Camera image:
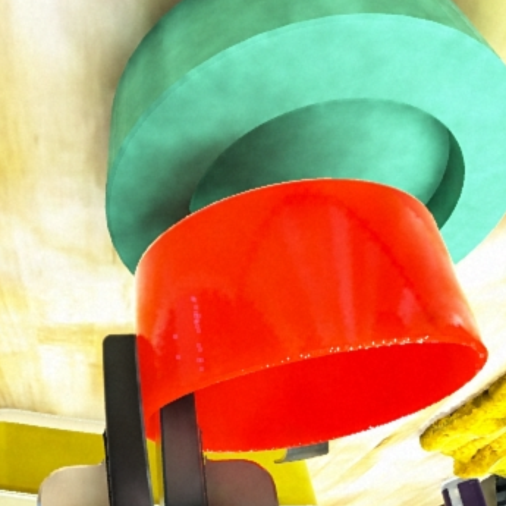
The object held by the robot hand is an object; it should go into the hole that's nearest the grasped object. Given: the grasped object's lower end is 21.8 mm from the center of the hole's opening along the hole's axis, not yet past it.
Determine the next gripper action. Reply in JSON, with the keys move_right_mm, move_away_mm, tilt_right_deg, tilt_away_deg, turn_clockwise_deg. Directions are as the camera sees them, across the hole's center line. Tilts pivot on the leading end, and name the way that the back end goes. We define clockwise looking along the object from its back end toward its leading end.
{"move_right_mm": 14.3, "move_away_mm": 10.7, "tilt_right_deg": 1, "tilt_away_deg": -7, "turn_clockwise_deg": 0}
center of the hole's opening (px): x=332, y=212
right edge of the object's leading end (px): x=433, y=229
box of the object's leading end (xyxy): [134, 173, 431, 331]
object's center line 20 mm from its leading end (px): x=304, y=348
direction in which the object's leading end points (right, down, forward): [-0.13, -0.74, 0.66]
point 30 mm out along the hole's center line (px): x=359, y=305
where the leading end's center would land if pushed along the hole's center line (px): x=272, y=201
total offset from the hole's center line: 18 mm
